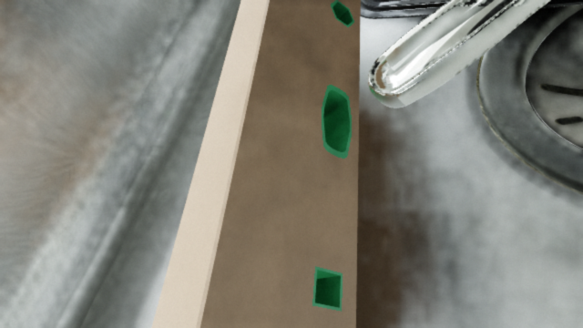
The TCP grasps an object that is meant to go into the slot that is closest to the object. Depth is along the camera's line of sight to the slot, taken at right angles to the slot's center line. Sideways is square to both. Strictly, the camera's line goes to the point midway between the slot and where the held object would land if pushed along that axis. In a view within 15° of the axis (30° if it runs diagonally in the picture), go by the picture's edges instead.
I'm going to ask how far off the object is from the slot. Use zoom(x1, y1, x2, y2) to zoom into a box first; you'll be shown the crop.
zoom(280, 0, 510, 230)
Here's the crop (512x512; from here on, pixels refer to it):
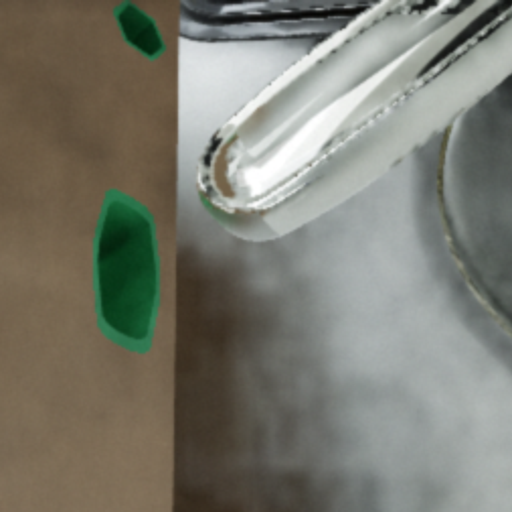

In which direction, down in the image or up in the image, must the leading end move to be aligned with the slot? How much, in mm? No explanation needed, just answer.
down, 0.5 mm

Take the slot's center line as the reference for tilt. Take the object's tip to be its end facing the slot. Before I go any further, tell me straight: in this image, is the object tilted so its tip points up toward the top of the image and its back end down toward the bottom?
No

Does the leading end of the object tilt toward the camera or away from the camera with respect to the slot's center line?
toward

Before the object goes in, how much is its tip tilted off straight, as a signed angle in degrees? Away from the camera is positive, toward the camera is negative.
-17°

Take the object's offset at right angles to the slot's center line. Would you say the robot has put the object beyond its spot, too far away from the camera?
Yes

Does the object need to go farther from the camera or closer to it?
Closer to the camera, by 4.5 mm.

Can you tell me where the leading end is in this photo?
(209, 208)

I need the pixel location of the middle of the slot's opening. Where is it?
(127, 267)

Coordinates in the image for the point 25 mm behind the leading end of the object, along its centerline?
(390, 76)

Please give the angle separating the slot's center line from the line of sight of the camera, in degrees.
51 deg

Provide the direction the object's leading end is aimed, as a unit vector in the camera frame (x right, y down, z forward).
[-0.70, 0.49, 0.53]

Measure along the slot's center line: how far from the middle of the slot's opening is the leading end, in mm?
13.0 mm

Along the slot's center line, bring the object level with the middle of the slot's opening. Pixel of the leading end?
(142, 253)

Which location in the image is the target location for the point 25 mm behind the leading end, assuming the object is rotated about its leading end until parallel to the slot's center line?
(384, 90)
